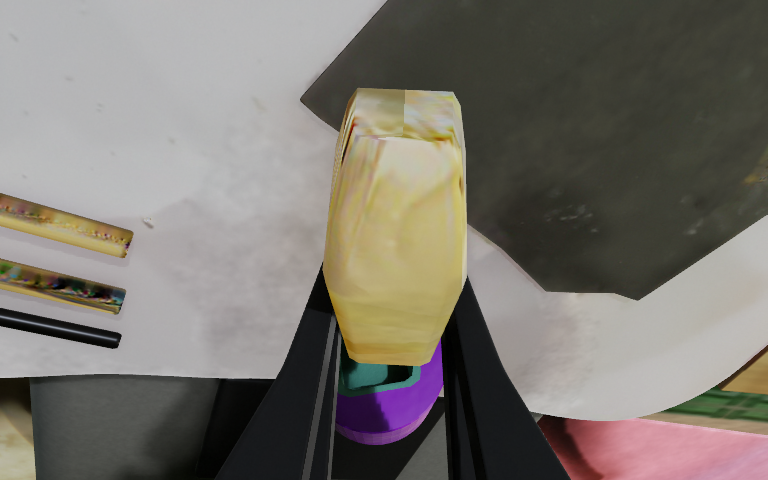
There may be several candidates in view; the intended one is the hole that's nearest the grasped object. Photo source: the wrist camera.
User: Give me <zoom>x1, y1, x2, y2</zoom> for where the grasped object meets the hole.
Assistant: <zoom>260, 130, 560, 430</zoom>
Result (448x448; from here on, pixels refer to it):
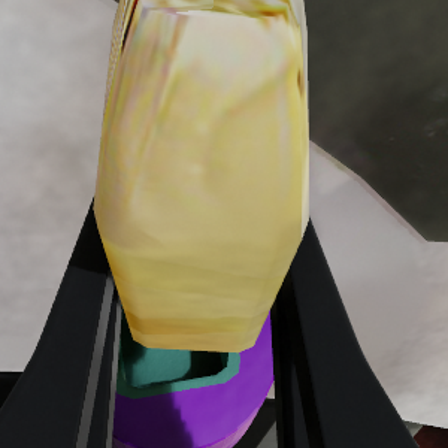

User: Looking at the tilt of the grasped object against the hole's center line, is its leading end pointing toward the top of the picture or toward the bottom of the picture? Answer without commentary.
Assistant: Up

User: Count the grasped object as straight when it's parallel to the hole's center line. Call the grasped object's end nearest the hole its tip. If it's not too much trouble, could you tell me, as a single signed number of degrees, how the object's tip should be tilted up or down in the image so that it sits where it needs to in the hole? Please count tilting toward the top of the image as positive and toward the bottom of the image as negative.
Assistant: -3°

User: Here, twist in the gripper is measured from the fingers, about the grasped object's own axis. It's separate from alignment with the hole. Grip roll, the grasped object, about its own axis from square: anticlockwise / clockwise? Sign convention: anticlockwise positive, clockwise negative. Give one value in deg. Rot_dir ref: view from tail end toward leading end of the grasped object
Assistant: -2

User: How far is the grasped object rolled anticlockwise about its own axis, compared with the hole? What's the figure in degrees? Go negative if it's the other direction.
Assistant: -13

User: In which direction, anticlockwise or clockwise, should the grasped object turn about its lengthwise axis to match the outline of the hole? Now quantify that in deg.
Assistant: Anticlockwise, 13 deg

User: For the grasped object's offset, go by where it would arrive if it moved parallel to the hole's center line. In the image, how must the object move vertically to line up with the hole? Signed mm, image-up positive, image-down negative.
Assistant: +2 mm

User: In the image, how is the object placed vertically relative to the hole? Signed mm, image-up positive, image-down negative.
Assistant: -2 mm
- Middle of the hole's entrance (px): (171, 337)
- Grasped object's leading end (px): (195, 299)
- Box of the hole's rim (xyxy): [112, 286, 232, 391]
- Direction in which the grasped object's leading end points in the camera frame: [0.00, 0.40, 0.92]

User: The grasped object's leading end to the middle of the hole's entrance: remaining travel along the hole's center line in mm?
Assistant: Unclear from nearly end-on: roughly 23 to 44 mm. A look from the side would help.
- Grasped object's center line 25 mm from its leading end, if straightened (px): (197, 260)
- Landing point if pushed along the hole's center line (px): (192, 343)
